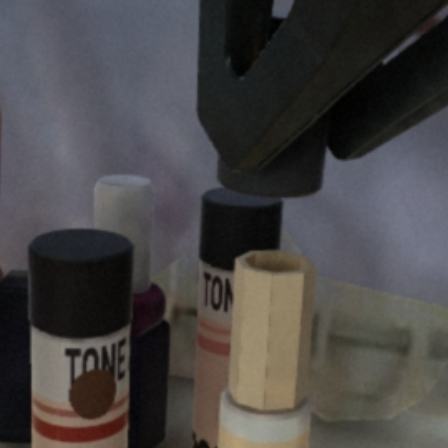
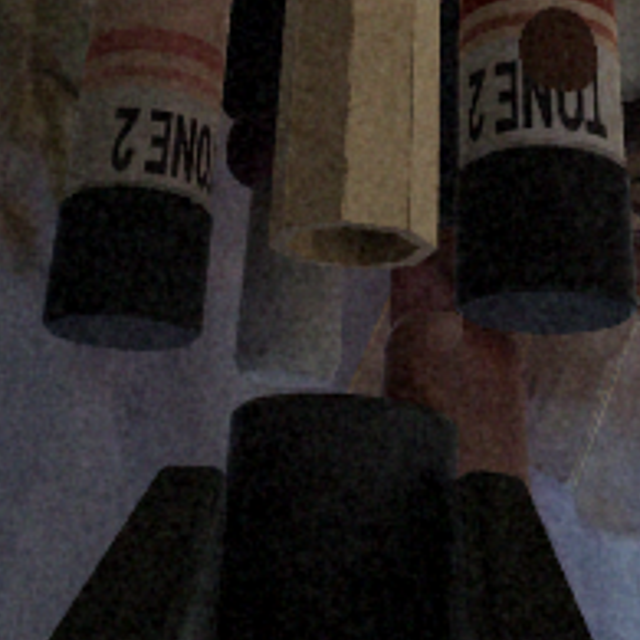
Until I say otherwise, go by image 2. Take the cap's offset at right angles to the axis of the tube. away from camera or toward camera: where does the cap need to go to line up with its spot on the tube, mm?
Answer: toward camera, 3.6 mm

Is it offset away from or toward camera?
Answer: Away
